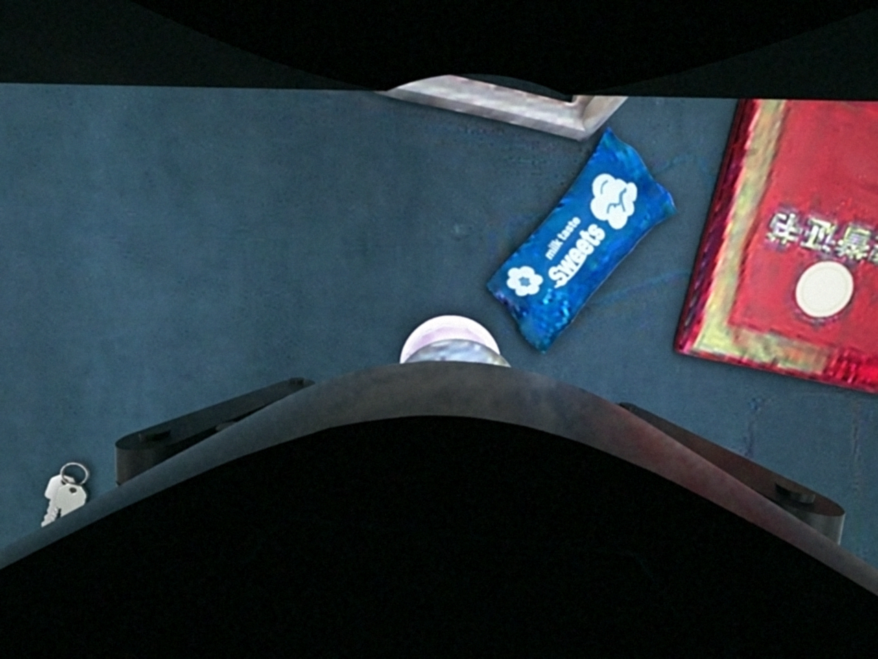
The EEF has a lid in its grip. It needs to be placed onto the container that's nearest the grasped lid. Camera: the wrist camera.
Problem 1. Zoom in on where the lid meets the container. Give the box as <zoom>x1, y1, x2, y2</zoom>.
<zoom>280, 240, 540, 500</zoom>
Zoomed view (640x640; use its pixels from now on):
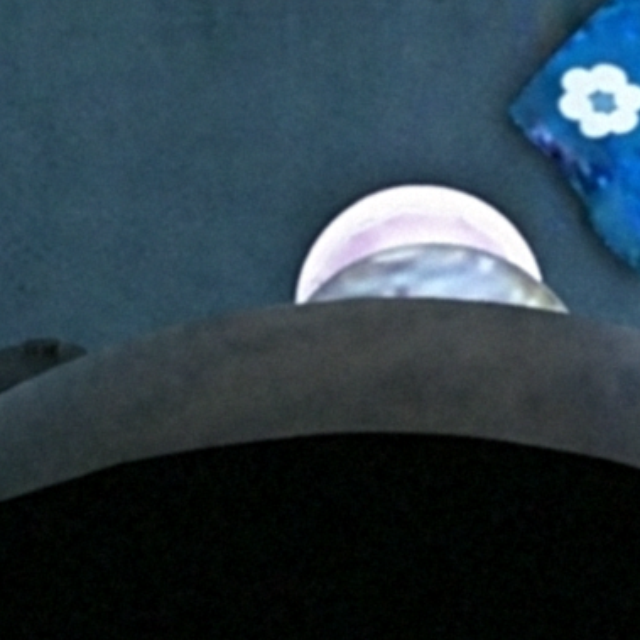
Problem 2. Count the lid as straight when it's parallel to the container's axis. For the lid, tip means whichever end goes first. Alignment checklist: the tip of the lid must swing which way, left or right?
left
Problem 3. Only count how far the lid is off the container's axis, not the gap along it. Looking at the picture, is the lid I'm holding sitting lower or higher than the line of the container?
lower
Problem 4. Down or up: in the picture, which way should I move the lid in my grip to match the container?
up
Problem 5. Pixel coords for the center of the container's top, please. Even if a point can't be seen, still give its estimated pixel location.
(422, 323)
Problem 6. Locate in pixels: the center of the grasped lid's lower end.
(433, 403)
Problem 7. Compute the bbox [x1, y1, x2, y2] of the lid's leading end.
[275, 241, 596, 559]
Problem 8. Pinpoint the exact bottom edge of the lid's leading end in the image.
(432, 560)
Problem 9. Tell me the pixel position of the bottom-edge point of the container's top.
(421, 438)
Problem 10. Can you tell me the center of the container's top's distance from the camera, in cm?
18.6 cm
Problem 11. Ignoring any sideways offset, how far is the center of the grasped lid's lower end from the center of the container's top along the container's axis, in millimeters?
Hard to tell from nearly end-on: about 24 to 43 mm. A look from the side would help.
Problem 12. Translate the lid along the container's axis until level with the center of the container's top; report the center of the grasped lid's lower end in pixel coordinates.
(419, 356)
